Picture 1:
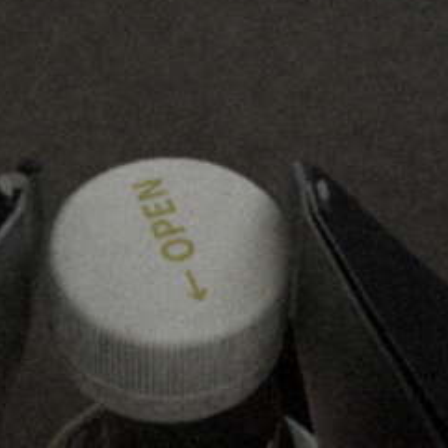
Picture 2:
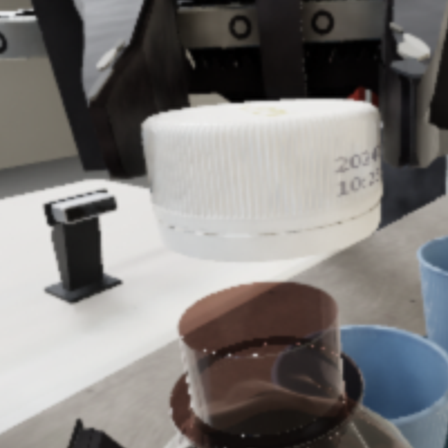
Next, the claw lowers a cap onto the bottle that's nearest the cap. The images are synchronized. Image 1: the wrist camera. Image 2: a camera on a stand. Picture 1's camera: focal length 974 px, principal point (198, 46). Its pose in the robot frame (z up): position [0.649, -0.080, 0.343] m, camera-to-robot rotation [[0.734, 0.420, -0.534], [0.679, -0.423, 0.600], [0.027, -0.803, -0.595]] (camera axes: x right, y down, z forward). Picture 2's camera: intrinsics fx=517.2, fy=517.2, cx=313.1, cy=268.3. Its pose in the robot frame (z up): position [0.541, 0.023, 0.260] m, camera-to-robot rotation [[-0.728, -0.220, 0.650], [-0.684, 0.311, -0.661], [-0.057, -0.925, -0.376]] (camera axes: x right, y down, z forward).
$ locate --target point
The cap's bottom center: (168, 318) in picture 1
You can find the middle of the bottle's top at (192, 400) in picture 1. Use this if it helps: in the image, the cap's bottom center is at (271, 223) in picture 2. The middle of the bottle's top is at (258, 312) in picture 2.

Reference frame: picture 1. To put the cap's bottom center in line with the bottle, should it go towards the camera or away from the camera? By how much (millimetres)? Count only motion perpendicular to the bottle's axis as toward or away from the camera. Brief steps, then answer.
Picture 1: bottom at (168, 318), bottle at (192, 400)
Picture 2: bottom at (271, 223), bottle at (258, 312)
Let g be the gap along the axis, d the offset away from picture 1's camera, and s the offset to the right in picture 1
s ≈ -3.4 mm
In picture 1 it looks 9.7 mm out along the axis: 0.55 g + 0.83 d + 0.02 s = 9.7
In picture 2 it looks 12.0 mm out along the axis: 0.9 g - 0.44 d + 0.07 s = 12.0
Solving: g = 14.6 mm, d = 2.1 mm
Final answer: Towards, 2.1 mm
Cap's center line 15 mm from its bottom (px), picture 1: (169, 239)
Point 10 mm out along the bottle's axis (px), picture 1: (193, 355)
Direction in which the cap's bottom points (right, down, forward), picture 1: [-0.02, 0.80, 0.60]
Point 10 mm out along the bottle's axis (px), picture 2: (252, 251)
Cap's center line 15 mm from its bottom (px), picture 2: (261, 110)
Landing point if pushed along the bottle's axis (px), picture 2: (279, 317)
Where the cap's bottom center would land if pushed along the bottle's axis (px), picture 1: (167, 386)
